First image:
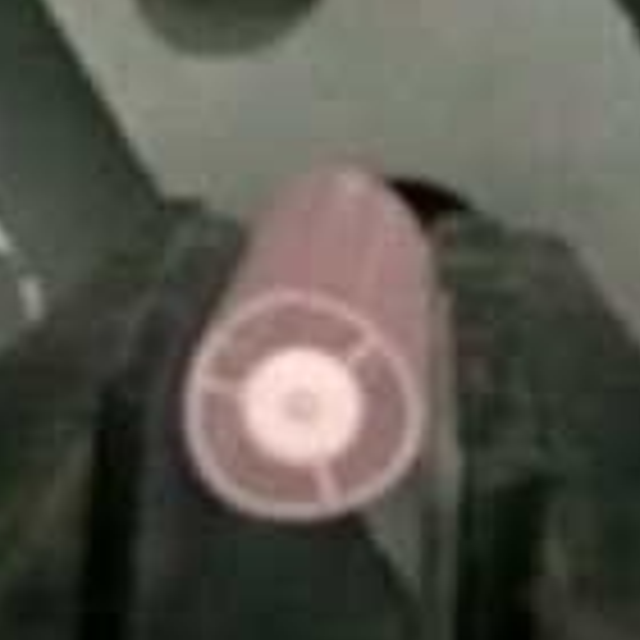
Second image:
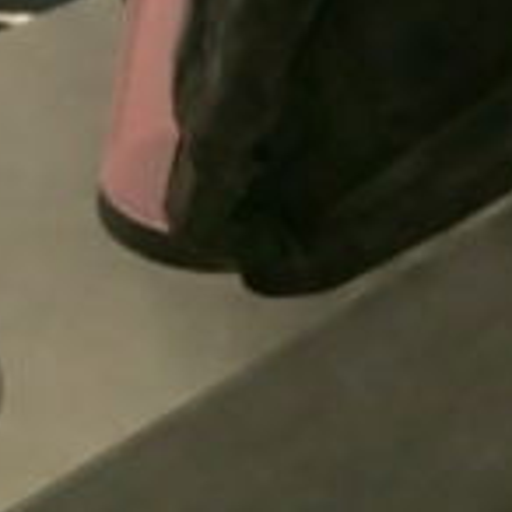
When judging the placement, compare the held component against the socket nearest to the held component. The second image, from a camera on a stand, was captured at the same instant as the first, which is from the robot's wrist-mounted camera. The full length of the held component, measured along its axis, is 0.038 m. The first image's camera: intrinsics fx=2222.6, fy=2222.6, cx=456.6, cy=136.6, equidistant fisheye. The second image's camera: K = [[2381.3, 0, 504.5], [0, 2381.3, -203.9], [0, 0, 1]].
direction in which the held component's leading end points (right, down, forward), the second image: [-0.21, 0.86, 0.46]
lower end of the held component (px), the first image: (339, 253)
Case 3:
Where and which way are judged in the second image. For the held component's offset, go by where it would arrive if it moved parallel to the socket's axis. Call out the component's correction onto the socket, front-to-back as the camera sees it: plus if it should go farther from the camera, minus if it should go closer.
+6 mm
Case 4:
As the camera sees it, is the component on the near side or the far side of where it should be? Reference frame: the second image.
the near side
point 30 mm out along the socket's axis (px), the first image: (400, 387)
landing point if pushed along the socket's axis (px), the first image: (343, 235)
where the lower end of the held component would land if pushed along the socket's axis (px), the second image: (179, 256)
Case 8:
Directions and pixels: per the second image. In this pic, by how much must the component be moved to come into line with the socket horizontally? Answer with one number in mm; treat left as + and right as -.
-1 mm
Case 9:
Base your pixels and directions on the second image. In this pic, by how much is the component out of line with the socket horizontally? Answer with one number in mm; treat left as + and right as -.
+1 mm
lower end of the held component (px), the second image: (194, 178)
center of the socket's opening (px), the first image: (411, 275)
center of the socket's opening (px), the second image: (205, 204)
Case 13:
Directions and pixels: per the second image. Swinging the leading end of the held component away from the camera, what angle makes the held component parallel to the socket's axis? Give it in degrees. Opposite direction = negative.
0
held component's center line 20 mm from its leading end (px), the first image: (321, 323)
